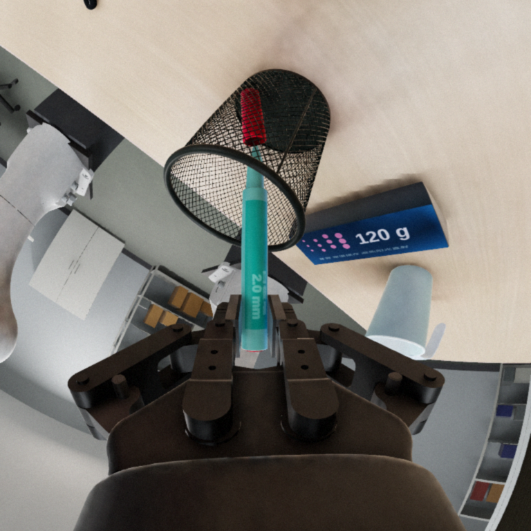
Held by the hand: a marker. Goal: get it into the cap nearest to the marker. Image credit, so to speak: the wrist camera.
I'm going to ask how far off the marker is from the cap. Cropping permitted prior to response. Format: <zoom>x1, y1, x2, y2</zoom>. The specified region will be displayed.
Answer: <zoom>220, 110, 320, 210</zoom>
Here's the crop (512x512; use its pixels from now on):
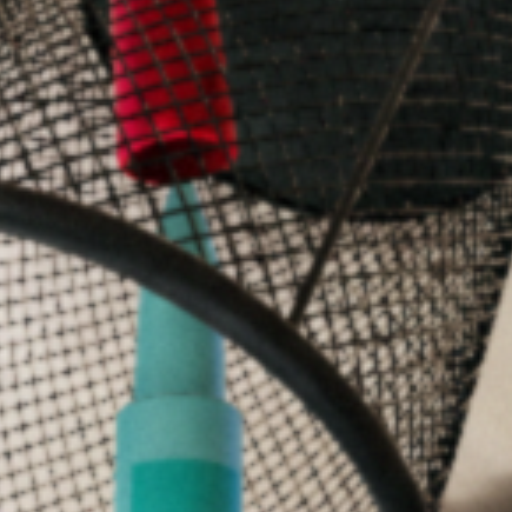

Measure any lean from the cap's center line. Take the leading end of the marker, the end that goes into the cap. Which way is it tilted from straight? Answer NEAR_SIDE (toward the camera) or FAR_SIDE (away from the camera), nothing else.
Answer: FAR_SIDE

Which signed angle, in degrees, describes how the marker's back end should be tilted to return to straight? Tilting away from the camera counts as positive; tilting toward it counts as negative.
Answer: +7°

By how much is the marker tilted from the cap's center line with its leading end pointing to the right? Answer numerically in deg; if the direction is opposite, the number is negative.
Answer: +6

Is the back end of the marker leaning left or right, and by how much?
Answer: Left, 6°

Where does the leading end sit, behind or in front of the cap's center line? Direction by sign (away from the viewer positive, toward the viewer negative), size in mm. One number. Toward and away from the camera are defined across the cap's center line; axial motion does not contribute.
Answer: +0.4

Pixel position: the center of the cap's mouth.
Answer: (178, 160)

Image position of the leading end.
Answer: (182, 183)

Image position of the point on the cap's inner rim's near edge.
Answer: (175, 138)

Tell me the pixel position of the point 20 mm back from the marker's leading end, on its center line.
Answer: (181, 310)

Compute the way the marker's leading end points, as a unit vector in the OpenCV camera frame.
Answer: [0.00, -0.99, 0.10]

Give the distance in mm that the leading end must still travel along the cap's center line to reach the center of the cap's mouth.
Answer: 3.3 mm

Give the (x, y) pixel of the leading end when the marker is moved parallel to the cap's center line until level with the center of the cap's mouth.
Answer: (180, 161)

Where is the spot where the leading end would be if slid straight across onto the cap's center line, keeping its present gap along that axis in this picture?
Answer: (180, 182)

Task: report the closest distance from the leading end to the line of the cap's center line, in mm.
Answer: 0.5 mm
